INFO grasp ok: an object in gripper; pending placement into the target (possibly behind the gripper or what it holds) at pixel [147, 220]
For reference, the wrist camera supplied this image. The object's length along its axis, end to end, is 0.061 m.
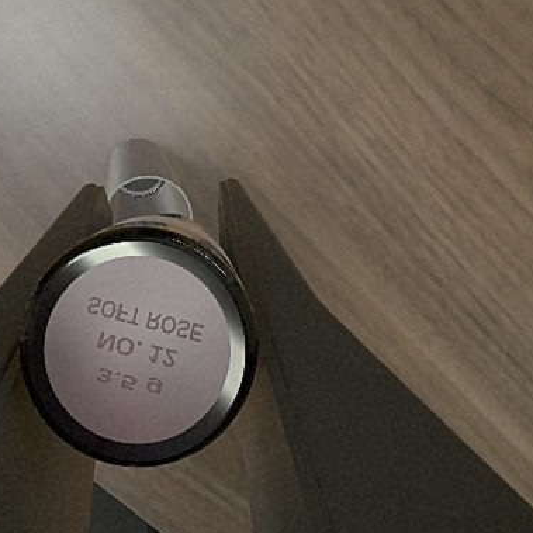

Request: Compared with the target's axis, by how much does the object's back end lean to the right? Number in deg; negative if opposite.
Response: -4
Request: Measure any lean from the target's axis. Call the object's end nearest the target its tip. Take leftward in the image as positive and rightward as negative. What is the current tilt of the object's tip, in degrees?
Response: -4°
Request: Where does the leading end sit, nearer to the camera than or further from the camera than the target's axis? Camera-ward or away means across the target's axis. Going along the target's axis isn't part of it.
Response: Further
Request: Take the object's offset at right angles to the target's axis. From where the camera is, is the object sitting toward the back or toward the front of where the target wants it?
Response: back
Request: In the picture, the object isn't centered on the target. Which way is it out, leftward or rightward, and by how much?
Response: Rightward, 2 mm
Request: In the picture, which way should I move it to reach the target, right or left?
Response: left
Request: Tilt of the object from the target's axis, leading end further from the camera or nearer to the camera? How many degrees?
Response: 14° further
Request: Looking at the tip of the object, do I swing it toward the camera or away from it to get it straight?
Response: Toward
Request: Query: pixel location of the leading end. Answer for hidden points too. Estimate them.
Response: [168, 258]
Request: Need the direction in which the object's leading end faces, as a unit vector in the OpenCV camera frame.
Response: [0.02, 0.02, 1.00]
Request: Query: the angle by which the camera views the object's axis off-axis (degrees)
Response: 7
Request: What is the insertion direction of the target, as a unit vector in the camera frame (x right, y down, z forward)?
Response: [-0.11, -0.21, 0.97]
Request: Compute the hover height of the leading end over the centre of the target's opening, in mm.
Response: 21
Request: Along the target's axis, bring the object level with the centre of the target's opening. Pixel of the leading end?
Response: [160, 224]
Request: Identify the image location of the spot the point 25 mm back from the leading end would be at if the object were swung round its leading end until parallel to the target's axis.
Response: [184, 319]
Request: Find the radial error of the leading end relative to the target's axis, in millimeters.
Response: 3
